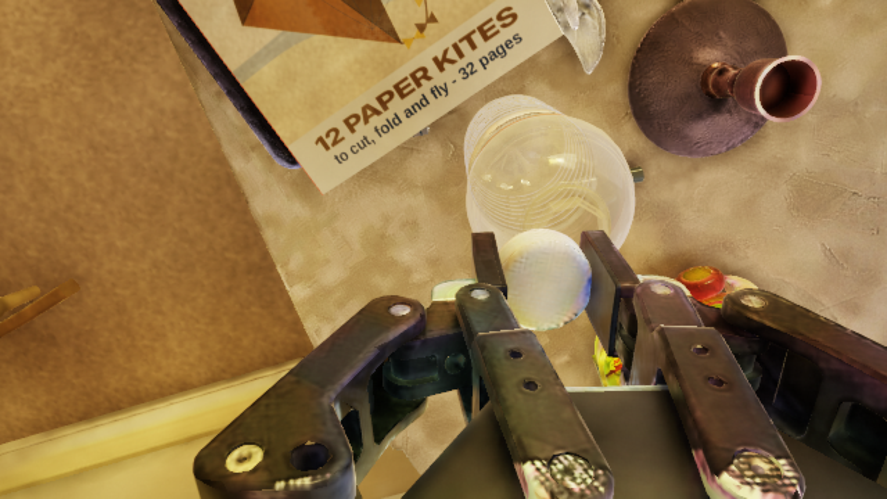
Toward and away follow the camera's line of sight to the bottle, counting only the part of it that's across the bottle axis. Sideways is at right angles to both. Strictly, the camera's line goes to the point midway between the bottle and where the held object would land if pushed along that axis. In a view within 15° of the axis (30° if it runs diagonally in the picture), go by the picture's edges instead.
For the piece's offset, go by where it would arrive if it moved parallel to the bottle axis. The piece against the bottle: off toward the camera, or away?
away

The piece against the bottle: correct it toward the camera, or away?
toward the camera

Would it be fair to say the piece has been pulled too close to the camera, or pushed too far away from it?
pushed

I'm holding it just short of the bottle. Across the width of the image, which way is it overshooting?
To the left.

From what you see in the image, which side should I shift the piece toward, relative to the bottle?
The right
